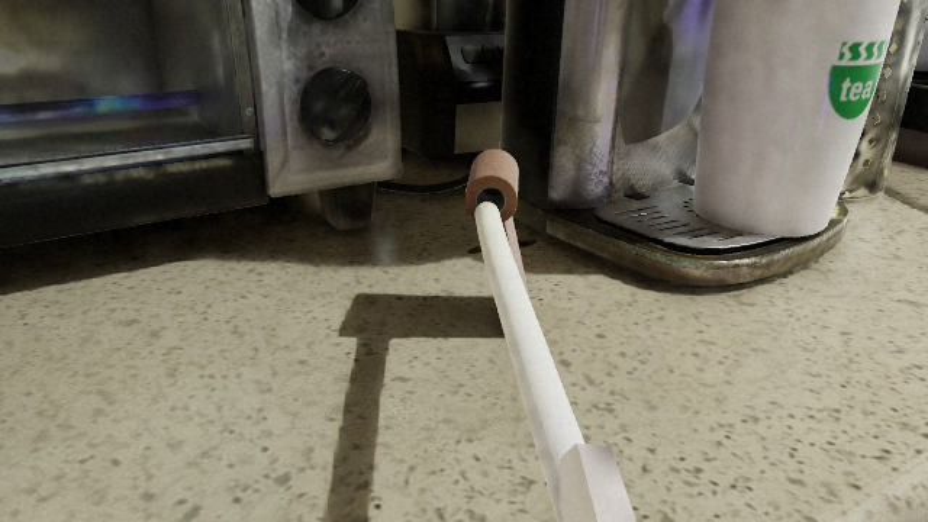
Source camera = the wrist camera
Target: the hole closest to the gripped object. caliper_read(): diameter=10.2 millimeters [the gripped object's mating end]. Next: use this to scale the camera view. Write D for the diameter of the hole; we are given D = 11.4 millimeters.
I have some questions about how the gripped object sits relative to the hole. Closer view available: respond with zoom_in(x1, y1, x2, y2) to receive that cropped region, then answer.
zoom_in(430, 160, 580, 310)
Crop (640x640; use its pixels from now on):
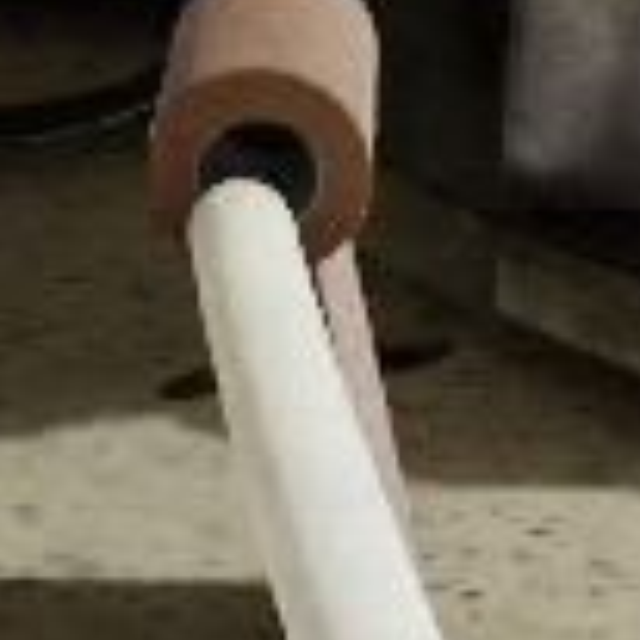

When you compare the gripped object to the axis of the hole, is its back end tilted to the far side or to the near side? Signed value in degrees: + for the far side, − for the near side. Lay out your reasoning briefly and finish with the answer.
Leading end at (240, 224)
50 mm back along its center line: (274, 419)
If it were straight, that would be at (209, 434)
The difference has a component of 21.9 px to the near side
At about 11.24 px/mm, that's 21.9 / 11.24 = 1.9 mm
Its back end leans asin(1.9 / 50) = 2° that way, so its leading end points to the far side
Answer: -2

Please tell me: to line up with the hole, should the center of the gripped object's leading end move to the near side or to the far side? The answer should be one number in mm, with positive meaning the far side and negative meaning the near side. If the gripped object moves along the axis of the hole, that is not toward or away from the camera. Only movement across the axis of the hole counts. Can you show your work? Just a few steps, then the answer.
Leading end at (240, 224), hole at (257, 176)
Gap along the axis ≈ 0.3 mm
Pushed straight in, it lands at (240, 223)
Its miss has a component of 49.0 px to the far side
Scale that way ≈ 9.82 px/mm
Offset = 49.0 / 9.82 = 5.0 mm
Answer: -5.0

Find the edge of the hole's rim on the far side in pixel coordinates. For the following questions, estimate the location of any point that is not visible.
(249, 232)

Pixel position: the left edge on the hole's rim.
(197, 168)

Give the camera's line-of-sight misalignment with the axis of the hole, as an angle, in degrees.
19°
